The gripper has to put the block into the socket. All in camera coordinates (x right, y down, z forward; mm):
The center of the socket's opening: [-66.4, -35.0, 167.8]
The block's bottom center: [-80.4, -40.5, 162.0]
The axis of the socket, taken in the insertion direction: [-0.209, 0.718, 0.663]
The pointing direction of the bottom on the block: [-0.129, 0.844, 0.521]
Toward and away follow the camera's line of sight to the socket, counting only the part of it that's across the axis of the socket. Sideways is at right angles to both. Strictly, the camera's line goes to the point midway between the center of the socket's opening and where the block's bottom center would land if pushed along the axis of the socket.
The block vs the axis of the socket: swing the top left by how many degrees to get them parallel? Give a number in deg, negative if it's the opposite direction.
0
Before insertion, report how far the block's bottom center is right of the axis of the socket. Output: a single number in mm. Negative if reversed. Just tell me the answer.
-15
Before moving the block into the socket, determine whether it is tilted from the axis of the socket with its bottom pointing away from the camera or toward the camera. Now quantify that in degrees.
toward, 12°
